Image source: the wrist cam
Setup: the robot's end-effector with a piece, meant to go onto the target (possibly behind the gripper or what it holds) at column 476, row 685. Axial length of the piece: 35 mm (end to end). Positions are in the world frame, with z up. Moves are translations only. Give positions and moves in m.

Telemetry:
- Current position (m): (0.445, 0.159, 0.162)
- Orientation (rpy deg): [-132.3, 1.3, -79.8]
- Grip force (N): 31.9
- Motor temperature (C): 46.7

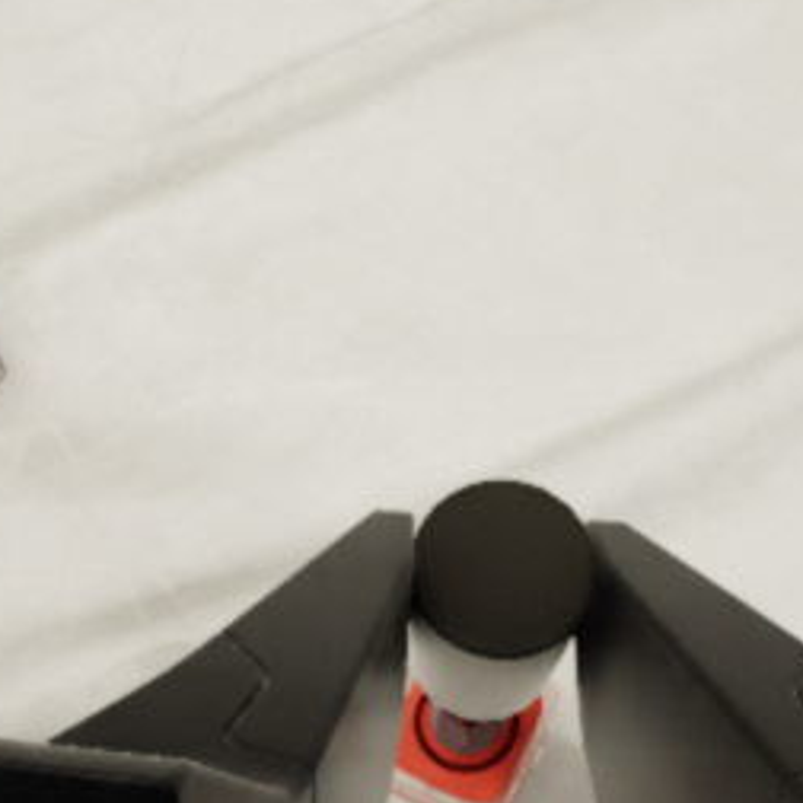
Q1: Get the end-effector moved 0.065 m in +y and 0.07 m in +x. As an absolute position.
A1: (0.515, 0.224, 0.162)
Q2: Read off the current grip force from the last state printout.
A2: 31.9 N
